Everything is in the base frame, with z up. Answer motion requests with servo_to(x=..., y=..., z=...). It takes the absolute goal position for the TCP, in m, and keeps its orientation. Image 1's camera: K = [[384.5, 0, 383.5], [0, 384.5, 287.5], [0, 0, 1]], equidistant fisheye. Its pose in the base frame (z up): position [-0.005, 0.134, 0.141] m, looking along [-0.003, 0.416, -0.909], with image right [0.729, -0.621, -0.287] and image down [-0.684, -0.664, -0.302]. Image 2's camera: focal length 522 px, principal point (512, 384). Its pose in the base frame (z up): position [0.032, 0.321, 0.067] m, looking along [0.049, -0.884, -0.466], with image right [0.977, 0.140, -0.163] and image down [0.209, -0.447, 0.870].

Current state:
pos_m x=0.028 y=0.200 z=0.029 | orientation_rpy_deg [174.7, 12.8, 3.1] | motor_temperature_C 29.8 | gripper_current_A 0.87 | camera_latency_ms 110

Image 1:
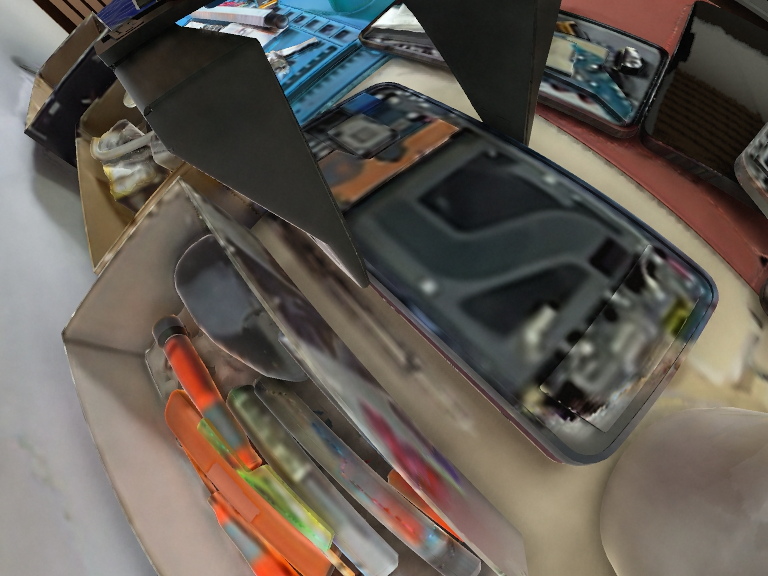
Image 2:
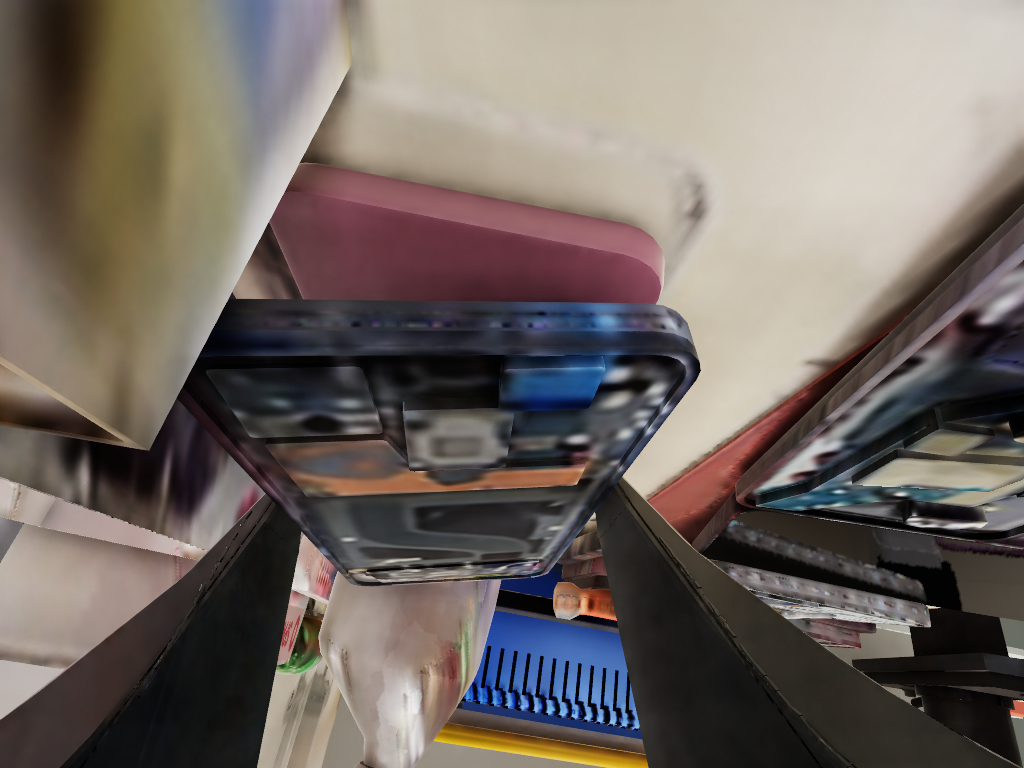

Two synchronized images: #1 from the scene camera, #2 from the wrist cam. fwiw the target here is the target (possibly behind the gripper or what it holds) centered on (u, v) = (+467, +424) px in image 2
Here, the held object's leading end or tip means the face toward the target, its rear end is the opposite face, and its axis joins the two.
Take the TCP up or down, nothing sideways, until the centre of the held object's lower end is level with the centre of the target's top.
servo_to(x=0.028, y=0.200, z=0.006)
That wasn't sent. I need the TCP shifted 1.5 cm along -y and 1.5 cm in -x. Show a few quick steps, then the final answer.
Now at x=0.028 y=0.200 z=0.029
Move by x=-0.015 y=-0.015 z=0.000
x: 0.028 - 0.015 = 0.013
y: 0.200 - 0.015 = 0.185
z: 0.029 + 0.000 = 0.029
=> servo_to(x=0.013, y=0.185, z=0.029)
